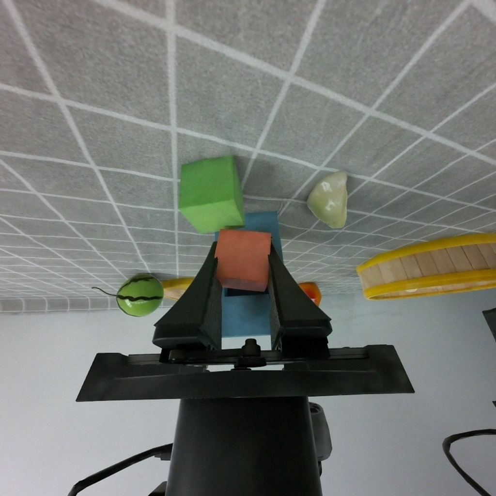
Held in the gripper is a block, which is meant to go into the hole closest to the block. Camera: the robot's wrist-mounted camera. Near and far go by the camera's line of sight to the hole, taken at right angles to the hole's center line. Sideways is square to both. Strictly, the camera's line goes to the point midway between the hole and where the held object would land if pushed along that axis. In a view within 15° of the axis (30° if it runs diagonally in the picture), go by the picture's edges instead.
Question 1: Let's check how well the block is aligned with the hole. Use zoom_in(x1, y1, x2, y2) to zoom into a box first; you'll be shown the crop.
zoom_in(200, 210, 300, 310)
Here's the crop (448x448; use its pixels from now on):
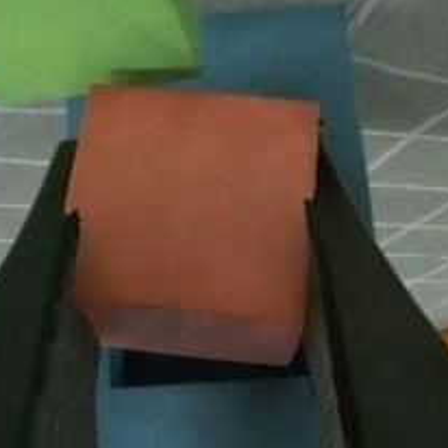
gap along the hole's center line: 6.0 mm
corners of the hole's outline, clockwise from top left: (107, 204), (296, 185), (315, 375), (109, 391)
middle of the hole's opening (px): (205, 285)

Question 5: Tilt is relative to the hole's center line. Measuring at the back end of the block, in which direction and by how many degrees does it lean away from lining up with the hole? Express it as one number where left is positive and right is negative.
-6°

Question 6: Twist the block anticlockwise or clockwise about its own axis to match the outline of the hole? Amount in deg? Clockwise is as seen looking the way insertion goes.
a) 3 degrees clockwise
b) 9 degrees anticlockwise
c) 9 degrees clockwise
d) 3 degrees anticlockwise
b

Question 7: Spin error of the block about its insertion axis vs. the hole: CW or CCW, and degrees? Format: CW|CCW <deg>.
CW 9

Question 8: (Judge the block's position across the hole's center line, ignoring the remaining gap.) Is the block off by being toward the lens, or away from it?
Away from the lens, 2.4 mm.

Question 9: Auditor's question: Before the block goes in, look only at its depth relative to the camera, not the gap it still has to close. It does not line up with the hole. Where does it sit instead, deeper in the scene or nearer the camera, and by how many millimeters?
Deeper in the scene, 2.4 mm
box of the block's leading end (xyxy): [88, 169, 303, 367]
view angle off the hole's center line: 16 degrees

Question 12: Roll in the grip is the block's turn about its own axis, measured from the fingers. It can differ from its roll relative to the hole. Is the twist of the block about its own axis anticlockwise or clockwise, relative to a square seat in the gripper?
clockwise
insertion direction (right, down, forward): [0.13, 0.37, 0.92]
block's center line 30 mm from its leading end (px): (191, 205)
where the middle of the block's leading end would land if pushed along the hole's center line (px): (204, 271)
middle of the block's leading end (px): (199, 263)
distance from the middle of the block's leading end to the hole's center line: 2.6 mm
